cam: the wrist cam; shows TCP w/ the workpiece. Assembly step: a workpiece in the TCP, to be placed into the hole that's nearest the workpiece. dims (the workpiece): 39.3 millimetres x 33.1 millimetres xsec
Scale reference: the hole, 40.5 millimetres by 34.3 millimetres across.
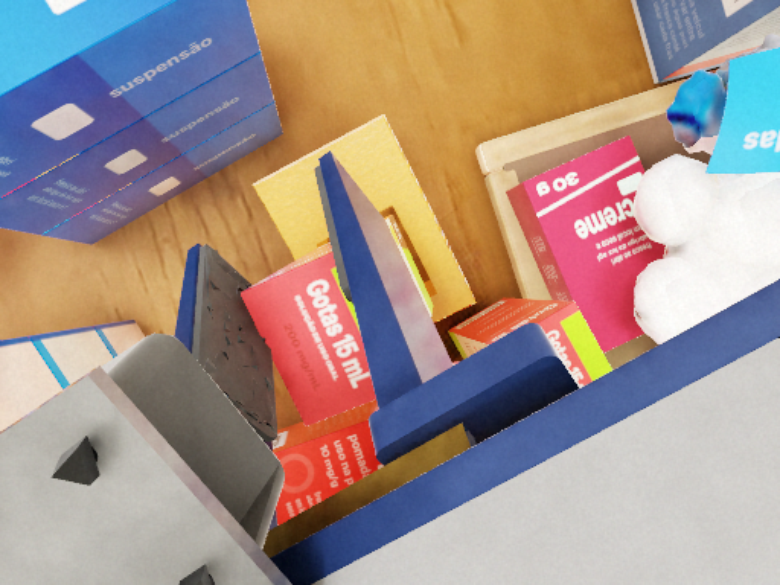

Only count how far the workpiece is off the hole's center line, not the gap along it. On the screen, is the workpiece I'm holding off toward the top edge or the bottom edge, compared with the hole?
bottom
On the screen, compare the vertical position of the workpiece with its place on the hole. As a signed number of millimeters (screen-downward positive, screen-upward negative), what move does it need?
-1 mm
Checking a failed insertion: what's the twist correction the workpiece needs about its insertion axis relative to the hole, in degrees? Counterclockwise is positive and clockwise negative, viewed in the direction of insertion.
3°
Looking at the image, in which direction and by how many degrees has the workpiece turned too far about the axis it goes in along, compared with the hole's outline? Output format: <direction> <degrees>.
clockwise 3
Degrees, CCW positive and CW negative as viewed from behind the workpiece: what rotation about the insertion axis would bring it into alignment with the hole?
3°
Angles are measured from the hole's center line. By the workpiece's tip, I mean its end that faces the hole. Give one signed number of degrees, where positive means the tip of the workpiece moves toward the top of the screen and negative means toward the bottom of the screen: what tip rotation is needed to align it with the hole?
5
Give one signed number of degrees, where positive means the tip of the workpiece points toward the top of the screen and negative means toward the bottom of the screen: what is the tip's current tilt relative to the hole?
-5
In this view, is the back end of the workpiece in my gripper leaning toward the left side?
Yes
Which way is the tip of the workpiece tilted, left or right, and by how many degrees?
Right, 6 degrees
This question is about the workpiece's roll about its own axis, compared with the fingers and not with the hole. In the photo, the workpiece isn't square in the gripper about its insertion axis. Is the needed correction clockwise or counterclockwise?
Counterclockwise
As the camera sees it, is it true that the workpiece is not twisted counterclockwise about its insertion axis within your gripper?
Yes
